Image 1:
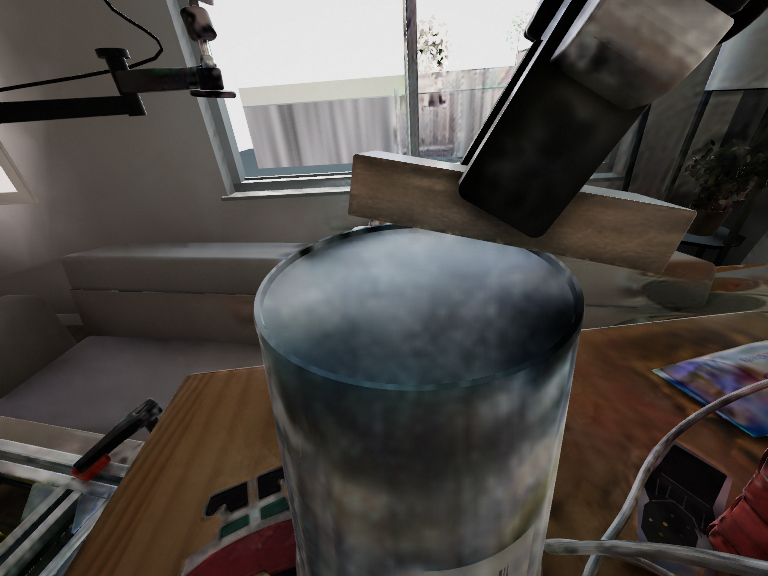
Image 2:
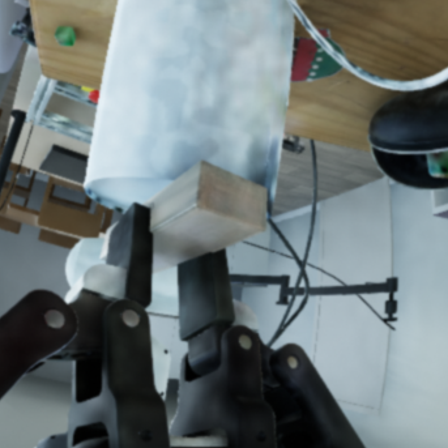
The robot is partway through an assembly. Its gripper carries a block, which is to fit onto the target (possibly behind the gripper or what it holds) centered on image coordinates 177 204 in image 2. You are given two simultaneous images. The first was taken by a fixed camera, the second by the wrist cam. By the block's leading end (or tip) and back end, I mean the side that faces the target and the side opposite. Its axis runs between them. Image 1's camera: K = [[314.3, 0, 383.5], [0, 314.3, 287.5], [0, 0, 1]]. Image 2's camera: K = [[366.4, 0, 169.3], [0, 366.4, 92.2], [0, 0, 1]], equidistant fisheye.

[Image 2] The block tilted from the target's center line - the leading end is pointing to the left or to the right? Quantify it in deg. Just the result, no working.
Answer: 1° right
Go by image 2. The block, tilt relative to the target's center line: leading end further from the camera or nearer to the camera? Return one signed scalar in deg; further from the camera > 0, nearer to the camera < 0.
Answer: 12
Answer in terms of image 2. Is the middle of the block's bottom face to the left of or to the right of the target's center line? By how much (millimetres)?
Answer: 1.1 mm left
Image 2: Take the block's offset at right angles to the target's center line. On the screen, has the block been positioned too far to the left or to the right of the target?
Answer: It has been positioned too far to the left.
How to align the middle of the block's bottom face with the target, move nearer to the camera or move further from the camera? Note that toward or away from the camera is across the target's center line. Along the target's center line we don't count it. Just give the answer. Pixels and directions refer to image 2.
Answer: further
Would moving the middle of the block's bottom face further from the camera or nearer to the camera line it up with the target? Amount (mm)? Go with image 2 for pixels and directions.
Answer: 23.8 mm further
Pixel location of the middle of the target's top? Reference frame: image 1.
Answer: (411, 278)
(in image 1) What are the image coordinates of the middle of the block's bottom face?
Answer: (490, 230)
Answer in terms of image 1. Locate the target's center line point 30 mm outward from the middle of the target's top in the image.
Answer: (407, 162)
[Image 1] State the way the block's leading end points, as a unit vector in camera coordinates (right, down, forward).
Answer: [-0.14, 0.88, 0.45]
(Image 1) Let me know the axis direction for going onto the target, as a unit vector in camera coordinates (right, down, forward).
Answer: [0.07, 0.86, 0.51]
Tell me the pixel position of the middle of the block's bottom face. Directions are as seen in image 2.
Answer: (173, 213)
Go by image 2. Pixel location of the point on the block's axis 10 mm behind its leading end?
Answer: (168, 238)
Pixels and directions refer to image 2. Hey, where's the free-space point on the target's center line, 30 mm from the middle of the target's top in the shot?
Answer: (166, 271)
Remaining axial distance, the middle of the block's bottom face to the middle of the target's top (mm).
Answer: 9.5 mm
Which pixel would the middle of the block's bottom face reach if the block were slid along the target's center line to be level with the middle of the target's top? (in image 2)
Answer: (177, 189)
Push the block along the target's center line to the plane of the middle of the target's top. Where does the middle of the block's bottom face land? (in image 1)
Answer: (487, 261)
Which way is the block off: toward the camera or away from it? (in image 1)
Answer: Away from the camera, 11.6 mm.
